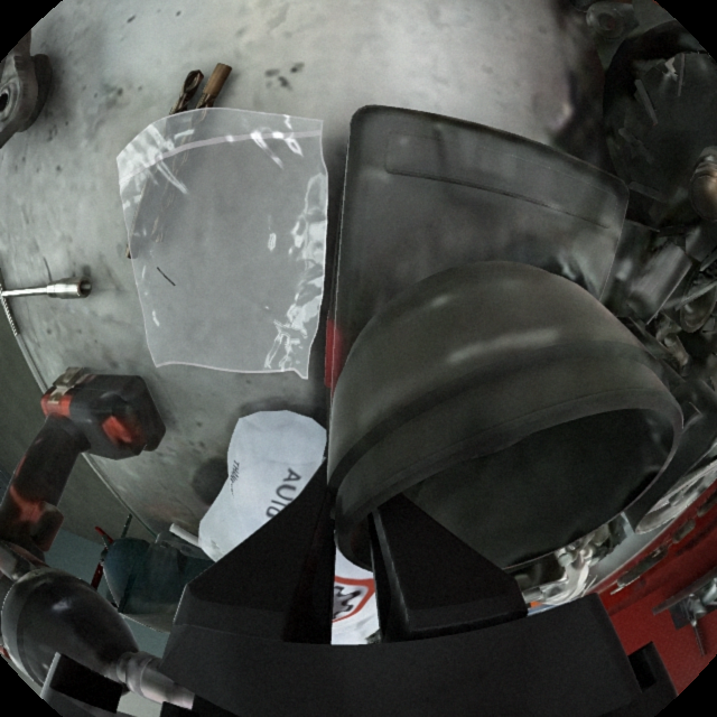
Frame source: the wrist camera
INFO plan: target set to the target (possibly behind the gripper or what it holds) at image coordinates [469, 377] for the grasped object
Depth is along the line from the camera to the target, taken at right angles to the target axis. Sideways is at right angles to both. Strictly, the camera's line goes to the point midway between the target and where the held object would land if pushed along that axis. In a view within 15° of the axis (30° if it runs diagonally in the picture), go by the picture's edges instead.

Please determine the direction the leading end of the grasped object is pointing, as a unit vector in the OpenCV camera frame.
[0.00, -0.61, 0.79]
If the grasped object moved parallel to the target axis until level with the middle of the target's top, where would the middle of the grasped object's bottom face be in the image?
(470, 376)
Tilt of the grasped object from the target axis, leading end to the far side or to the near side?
Near side
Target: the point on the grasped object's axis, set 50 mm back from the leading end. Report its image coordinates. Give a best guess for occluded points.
(513, 491)
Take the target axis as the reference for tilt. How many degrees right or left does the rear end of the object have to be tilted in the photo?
3° right.
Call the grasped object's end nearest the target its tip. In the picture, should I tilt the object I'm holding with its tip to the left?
Yes
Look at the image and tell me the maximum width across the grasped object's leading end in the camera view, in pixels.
260 px
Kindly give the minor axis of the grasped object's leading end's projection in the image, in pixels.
191 px
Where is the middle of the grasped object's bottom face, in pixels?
(477, 390)
